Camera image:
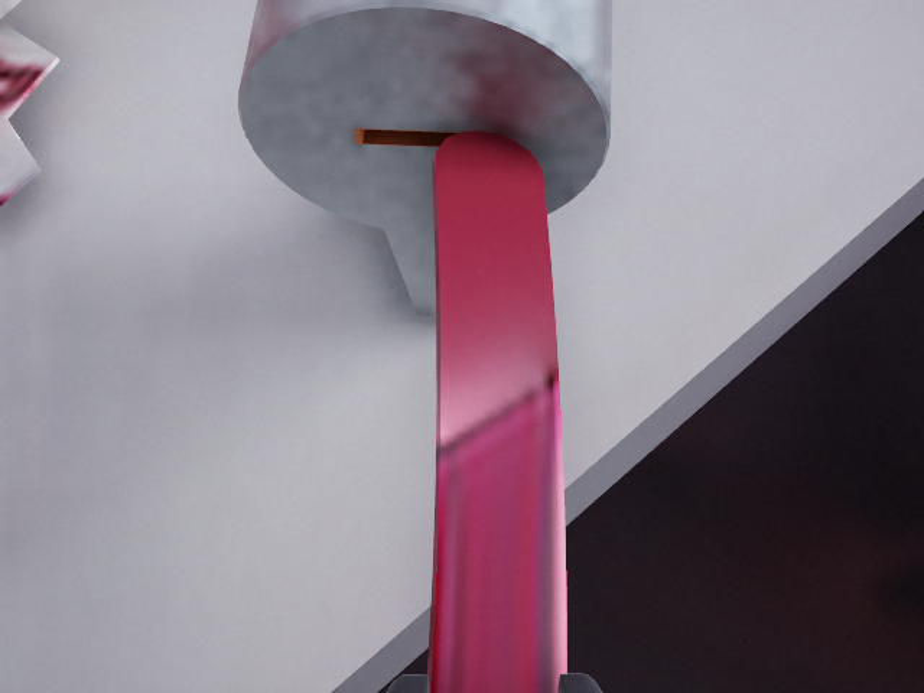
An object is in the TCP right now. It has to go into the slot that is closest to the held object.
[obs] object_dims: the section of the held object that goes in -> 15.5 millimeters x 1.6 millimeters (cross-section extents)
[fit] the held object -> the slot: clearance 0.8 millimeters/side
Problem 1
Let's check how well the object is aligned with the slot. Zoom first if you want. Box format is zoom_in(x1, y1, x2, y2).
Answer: zoom_in(200, 10, 710, 520)
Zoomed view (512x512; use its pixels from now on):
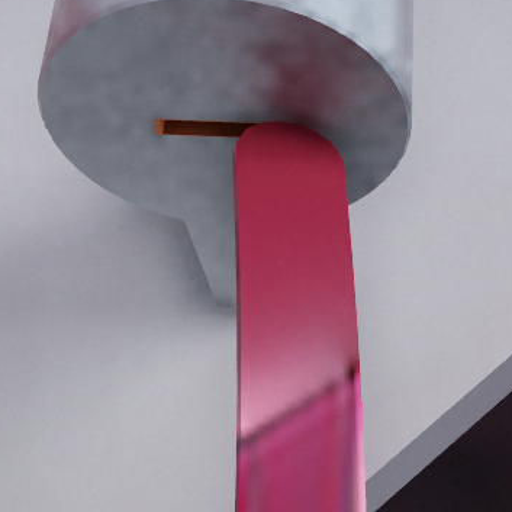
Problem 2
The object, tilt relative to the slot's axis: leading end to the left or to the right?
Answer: left
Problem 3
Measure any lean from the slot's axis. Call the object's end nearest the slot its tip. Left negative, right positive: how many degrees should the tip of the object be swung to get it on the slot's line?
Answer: 3.4°
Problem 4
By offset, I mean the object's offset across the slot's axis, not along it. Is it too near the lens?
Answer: Yes
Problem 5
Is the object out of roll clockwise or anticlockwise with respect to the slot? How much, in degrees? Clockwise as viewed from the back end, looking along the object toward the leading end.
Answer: 20.7° clockwise
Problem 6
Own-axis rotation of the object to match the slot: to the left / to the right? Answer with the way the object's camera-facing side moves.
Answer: left
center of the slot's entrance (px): x=224, y=129
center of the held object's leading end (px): x=290, y=126
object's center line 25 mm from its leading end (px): x=290, y=291
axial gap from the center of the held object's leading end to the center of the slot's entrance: 0.3 mm
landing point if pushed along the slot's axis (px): x=290, y=124
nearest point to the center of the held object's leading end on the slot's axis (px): x=223, y=131
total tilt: 3.5°
